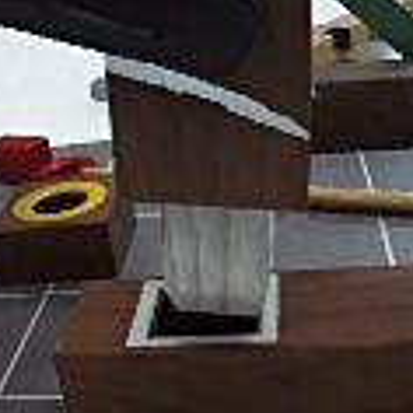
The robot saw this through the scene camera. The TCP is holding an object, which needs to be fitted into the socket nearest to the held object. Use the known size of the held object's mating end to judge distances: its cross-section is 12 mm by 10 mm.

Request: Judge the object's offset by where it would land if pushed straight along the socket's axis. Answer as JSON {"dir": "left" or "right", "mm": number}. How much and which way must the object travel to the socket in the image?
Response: {"dir": "left", "mm": 1.9}
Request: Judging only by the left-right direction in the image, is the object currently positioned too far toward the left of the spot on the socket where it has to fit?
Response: No
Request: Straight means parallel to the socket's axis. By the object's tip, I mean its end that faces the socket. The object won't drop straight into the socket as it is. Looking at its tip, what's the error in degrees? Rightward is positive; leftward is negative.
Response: -6°
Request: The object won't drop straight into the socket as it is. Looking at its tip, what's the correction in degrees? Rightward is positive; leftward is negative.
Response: +6°
